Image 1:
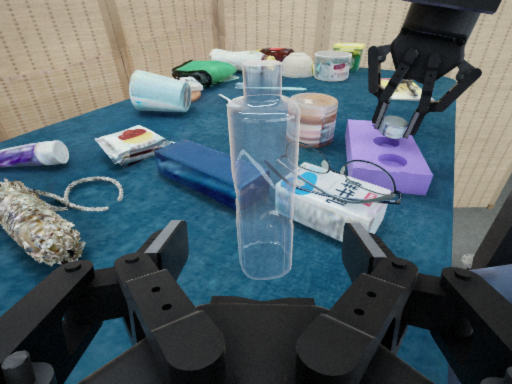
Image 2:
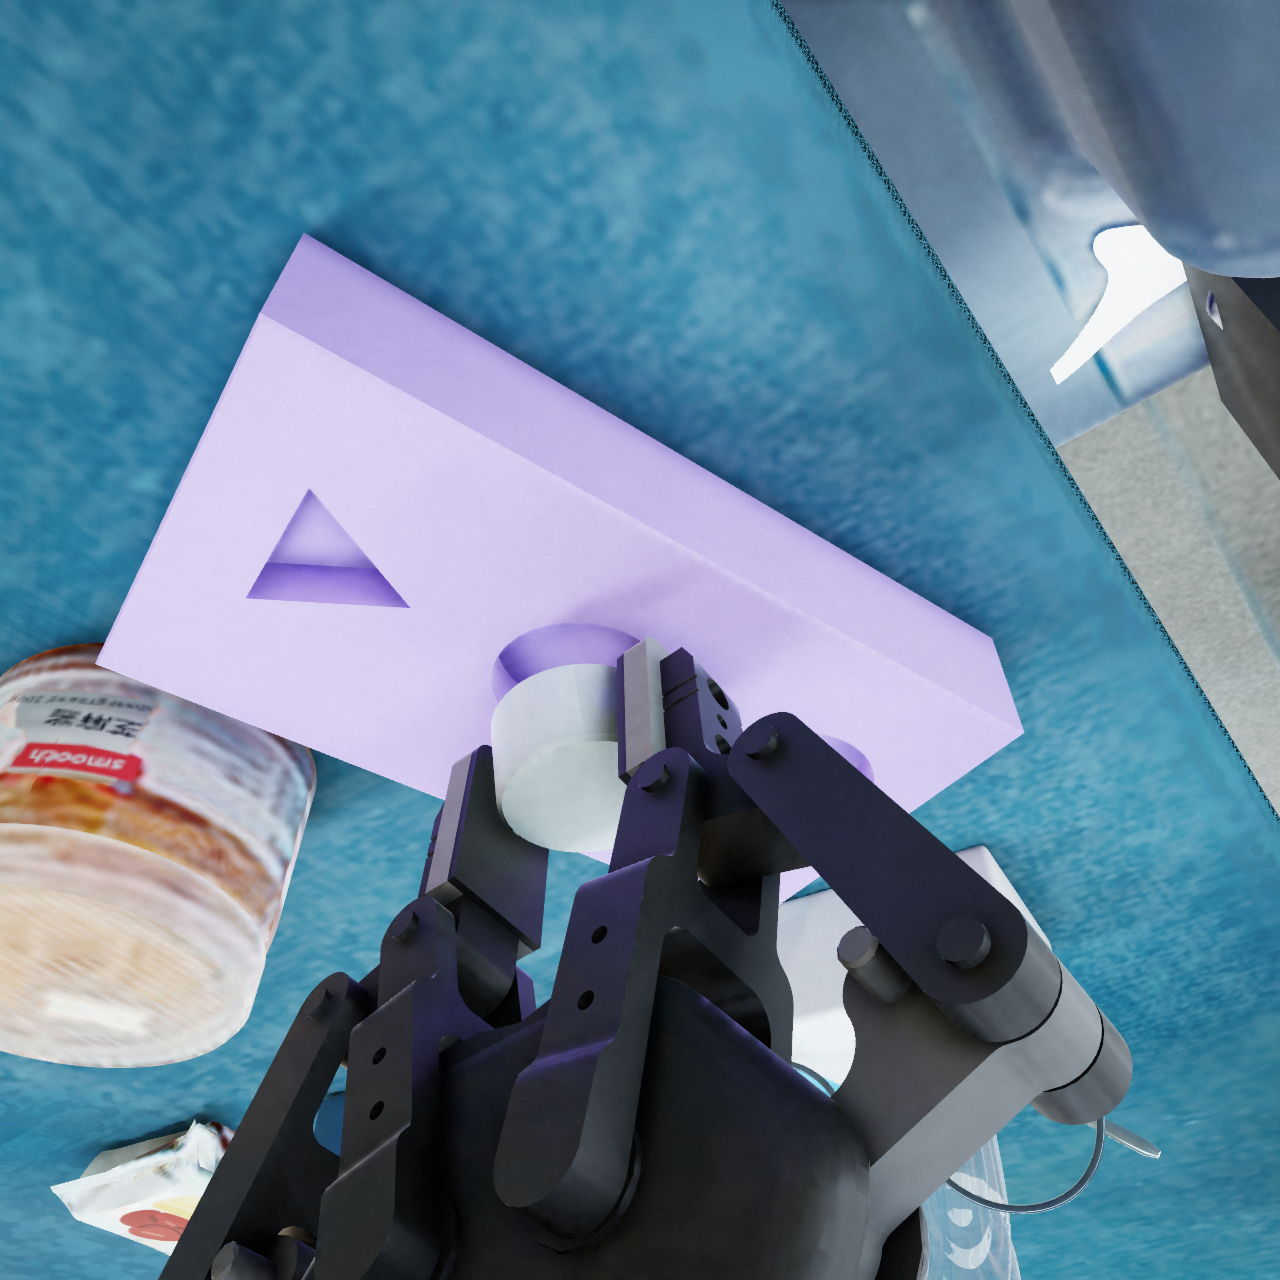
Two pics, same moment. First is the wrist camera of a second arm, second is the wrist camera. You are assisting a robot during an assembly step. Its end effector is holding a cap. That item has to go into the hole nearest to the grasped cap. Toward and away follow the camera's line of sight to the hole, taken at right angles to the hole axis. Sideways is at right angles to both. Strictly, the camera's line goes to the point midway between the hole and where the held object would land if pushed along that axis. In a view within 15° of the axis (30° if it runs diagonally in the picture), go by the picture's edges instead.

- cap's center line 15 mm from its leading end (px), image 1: [394, 123]
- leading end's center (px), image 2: [580, 725]
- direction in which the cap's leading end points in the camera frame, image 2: [-0.15, -0.68, 0.72]
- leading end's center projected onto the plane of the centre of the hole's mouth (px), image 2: [583, 673]
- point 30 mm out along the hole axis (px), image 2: [574, 804]
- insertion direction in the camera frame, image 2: [0.00, -0.69, 0.72]
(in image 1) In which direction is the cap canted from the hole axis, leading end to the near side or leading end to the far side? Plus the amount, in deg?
far side, 6 deg
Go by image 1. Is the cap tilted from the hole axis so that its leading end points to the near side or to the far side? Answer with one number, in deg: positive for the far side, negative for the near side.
6
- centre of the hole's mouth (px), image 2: [581, 687]
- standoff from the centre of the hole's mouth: 14.3 mm
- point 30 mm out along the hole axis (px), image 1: [391, 122]
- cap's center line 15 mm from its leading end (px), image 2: [588, 786]
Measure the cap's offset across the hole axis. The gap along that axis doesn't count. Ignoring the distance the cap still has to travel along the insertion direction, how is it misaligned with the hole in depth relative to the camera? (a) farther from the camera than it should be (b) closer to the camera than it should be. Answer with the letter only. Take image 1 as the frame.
a
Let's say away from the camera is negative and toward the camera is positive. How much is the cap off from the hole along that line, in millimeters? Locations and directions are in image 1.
-2.7 mm
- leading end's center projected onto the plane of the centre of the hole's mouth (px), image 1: [388, 141]
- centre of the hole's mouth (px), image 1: [386, 142]
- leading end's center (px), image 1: [390, 132]
